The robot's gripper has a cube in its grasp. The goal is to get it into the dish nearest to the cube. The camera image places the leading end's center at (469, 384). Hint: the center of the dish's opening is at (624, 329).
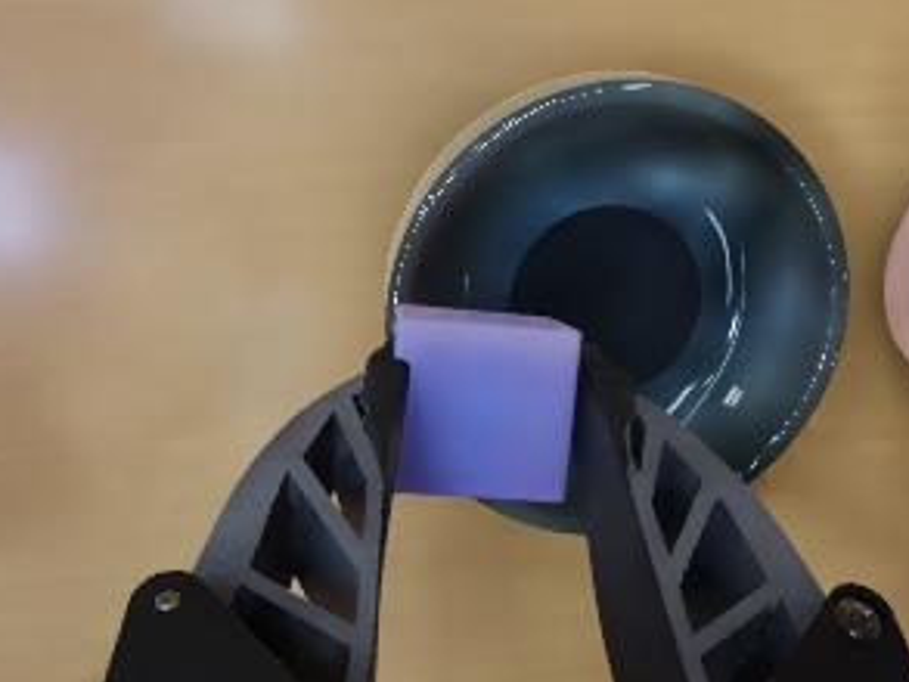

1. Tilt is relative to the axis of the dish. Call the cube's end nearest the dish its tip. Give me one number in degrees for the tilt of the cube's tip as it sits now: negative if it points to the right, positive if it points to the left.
+6.9°
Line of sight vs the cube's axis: 10.1°
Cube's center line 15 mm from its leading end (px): (476, 398)
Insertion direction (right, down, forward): [-0.10, -0.33, 0.94]
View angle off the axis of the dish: 20.5°
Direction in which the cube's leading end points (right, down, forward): [-0.15, -0.13, 0.98]
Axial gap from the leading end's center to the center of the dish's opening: 6.9 mm
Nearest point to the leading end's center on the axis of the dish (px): (632, 339)
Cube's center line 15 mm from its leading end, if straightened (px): (472, 414)
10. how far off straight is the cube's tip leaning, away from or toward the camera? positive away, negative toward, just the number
+9.5°
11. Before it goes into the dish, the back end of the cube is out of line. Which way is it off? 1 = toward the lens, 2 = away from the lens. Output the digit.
1
